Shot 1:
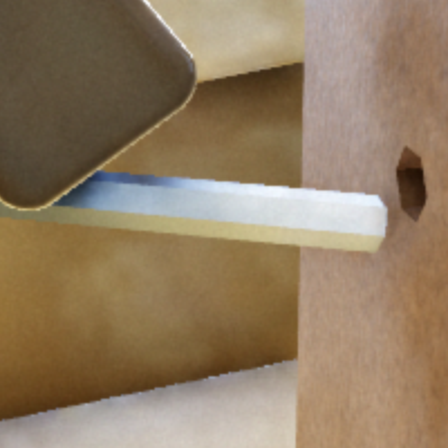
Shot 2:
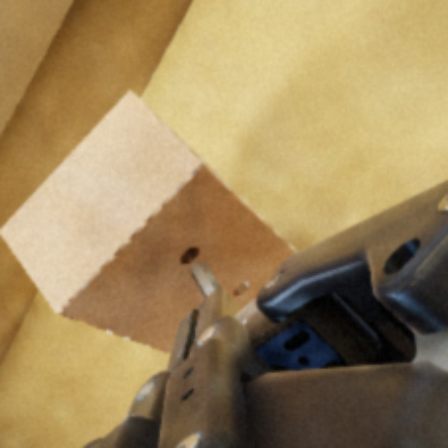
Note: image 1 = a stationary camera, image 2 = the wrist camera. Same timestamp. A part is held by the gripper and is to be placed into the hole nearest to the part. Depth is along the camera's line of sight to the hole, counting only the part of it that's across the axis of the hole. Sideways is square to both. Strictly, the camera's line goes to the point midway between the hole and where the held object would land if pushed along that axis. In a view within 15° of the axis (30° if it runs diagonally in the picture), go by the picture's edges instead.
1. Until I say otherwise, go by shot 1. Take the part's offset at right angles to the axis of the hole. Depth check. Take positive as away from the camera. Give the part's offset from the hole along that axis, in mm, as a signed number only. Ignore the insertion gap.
+2.8

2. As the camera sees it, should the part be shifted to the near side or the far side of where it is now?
the near side

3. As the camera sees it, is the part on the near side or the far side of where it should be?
the far side

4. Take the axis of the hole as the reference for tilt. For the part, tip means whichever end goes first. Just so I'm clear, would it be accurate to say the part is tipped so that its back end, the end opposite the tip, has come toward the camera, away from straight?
No

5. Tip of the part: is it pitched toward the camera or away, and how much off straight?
Toward, 2.4°

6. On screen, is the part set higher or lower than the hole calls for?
lower

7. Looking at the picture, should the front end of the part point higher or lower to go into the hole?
higher

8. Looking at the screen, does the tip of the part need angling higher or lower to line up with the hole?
Higher

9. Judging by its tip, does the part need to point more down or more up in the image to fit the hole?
up
